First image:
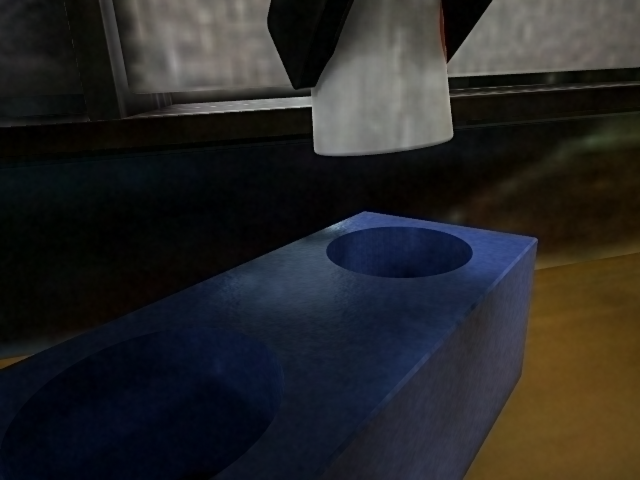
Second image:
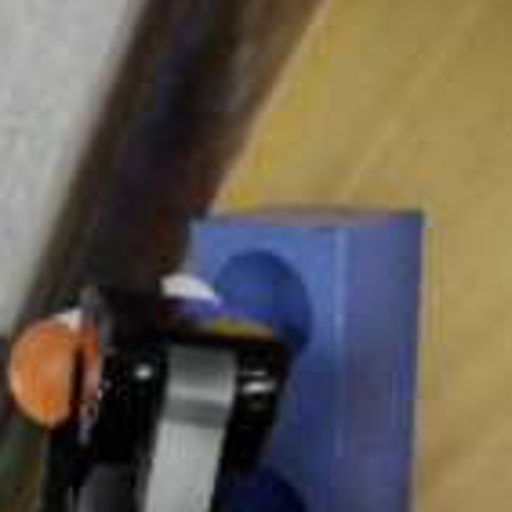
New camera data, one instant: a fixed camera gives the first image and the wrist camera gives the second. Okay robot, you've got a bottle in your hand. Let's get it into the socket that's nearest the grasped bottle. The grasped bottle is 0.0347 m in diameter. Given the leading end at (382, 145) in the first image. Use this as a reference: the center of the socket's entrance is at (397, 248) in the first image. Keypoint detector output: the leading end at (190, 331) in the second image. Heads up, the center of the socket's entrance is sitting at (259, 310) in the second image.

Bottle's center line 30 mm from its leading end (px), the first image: (372, 15)
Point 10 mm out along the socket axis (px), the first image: (397, 212)
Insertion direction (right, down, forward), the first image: [0.05, 0.94, 0.33]
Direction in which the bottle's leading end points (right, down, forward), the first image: [0.12, 0.94, 0.30]
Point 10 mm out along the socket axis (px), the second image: (239, 317)
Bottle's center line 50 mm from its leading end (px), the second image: (50, 375)
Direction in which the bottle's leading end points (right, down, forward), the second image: [0.80, -0.24, 0.55]
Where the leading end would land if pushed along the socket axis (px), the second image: (250, 312)
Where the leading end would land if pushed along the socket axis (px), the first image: (382, 247)
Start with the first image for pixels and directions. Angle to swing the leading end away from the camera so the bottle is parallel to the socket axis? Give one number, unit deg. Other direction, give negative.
1
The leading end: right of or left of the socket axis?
Left
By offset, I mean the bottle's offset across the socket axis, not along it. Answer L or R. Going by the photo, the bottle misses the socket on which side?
L
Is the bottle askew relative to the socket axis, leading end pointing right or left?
Right
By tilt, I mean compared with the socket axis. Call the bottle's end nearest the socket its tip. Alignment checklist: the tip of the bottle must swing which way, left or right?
left
